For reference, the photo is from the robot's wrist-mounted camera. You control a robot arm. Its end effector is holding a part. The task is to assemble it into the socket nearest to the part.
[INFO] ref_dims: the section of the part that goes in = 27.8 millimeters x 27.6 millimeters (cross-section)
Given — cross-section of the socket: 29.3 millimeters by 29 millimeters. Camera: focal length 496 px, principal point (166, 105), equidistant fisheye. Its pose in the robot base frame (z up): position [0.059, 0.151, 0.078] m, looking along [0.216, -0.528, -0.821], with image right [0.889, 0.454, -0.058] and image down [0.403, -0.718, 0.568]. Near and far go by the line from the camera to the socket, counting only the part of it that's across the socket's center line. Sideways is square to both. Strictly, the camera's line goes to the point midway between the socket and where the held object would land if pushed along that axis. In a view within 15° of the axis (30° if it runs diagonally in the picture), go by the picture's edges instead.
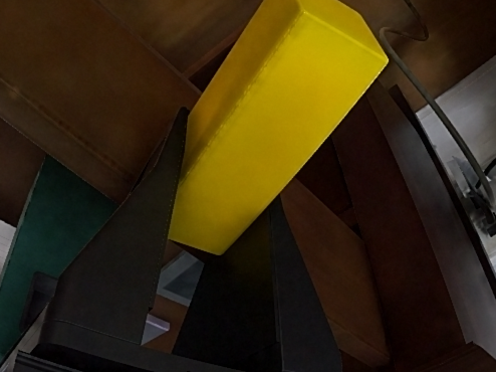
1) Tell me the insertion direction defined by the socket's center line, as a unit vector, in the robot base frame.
[0.00, -1.00, 0.00]

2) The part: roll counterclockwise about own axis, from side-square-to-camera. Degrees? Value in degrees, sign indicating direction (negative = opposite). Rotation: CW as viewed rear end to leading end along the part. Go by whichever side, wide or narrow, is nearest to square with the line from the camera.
27

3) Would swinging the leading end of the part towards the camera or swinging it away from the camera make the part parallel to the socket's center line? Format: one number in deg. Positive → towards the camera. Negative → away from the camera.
1

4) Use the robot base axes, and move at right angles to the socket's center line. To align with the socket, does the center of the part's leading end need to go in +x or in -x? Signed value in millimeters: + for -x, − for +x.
17

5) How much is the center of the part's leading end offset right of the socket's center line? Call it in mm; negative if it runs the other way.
13

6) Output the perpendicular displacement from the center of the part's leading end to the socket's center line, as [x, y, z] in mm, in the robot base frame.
[-17.4, 0.0, 7.3]

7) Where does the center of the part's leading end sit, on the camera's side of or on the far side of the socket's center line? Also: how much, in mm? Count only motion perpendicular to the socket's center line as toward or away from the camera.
Far side, 13 mm

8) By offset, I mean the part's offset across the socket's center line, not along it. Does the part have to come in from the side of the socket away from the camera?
Yes
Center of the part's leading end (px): (185, 213)
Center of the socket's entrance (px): (61, 312)
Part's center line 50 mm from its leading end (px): (270, 104)
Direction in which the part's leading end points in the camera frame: [-0.45, 0.71, 0.54]
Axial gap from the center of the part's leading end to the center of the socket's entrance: 74 mm
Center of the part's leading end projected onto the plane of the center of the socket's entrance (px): (102, 311)
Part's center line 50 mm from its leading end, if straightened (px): (271, 104)
